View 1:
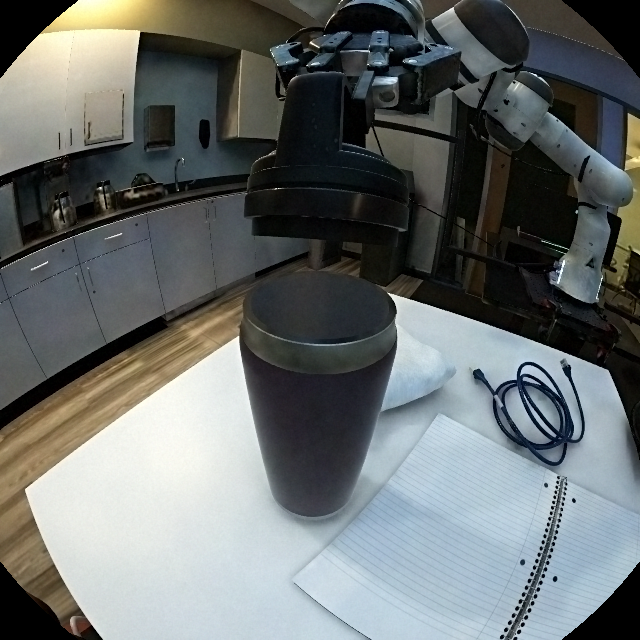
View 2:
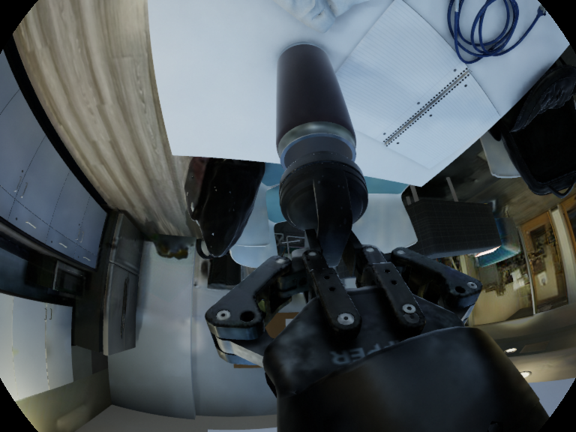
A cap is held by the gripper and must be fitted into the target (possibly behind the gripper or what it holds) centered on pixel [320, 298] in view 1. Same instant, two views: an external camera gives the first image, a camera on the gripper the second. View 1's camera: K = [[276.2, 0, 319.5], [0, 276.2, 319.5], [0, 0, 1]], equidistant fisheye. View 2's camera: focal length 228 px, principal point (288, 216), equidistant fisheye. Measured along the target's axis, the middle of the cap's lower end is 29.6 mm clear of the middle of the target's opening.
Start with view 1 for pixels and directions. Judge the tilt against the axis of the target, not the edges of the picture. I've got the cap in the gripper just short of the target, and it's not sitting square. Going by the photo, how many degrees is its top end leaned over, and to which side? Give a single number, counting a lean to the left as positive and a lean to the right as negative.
-2°
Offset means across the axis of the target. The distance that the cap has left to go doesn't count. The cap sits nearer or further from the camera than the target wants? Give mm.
Further, 5 mm.
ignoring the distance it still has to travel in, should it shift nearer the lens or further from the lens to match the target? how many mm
nearer the lens, 5 mm
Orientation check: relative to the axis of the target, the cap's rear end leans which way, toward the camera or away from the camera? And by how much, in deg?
Away, 14 degrees
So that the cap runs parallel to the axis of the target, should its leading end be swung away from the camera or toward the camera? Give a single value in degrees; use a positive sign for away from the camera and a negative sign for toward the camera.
14
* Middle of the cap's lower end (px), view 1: (324, 239)
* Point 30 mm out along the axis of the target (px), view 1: (322, 241)
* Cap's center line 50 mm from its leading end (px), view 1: (332, 140)
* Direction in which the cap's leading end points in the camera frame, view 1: [-0.08, 0.95, 0.30]
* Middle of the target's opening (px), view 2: (318, 160)
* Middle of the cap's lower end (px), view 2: (321, 181)
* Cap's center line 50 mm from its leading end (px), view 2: (327, 225)
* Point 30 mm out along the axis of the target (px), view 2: (321, 185)
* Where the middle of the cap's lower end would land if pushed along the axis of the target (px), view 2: (318, 156)
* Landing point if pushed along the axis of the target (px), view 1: (321, 293)
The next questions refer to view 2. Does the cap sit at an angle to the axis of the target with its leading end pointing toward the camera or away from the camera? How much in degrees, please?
Away, 14 degrees
